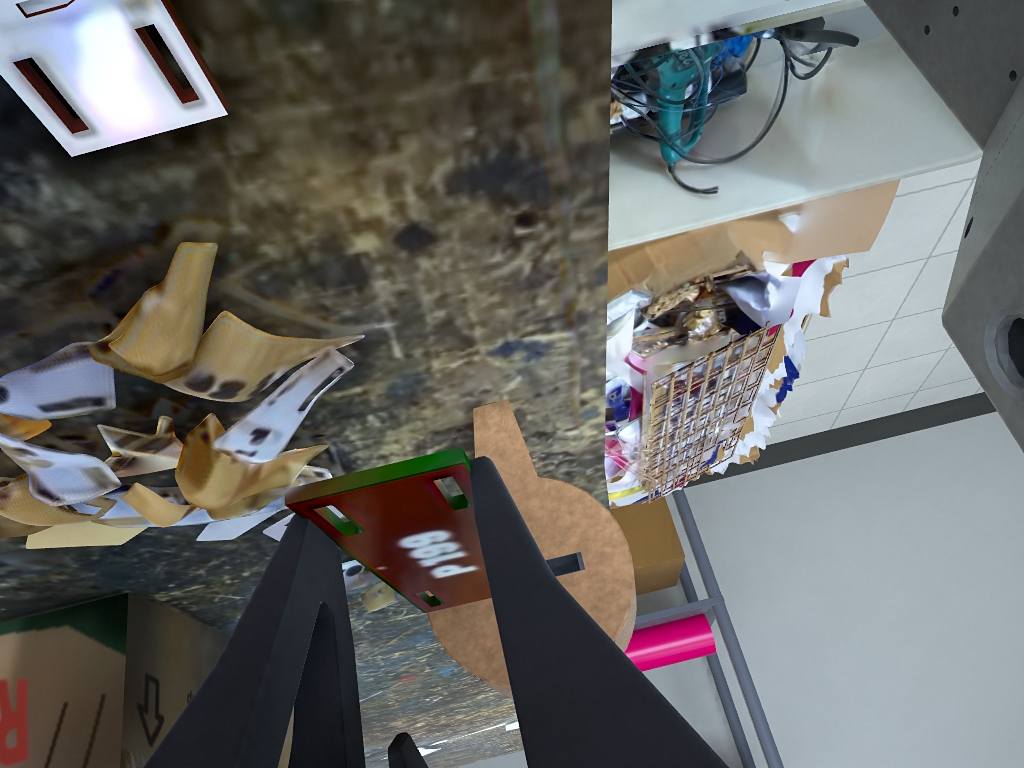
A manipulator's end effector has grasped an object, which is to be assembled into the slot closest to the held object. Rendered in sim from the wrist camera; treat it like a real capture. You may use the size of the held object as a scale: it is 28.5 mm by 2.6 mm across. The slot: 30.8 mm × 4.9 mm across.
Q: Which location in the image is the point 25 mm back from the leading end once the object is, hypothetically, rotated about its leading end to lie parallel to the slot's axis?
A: (455, 567)

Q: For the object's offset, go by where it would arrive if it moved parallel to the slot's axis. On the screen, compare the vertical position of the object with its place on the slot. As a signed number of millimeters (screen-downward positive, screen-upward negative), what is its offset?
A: +12.5 mm

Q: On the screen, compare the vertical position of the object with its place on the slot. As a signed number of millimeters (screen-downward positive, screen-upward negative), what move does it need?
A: -12.5 mm

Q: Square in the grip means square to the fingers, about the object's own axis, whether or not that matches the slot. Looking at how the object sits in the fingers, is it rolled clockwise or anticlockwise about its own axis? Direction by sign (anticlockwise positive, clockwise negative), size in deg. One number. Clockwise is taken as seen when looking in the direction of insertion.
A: -2.5

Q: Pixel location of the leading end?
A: (479, 595)

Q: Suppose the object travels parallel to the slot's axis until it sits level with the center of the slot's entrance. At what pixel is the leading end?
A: (500, 620)

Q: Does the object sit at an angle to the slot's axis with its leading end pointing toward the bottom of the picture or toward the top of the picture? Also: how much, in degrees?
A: 0.7° up

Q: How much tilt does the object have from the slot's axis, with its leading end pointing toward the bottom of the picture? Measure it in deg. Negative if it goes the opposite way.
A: -0.7

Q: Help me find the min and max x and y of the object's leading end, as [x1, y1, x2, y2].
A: [422, 577, 536, 613]

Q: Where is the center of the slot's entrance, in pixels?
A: (526, 574)

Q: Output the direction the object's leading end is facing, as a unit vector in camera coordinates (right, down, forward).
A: [0.17, 0.47, 0.86]

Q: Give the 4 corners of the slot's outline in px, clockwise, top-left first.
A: (472, 579), (576, 553), (580, 569), (475, 595)

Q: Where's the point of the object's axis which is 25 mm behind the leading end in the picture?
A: (455, 569)
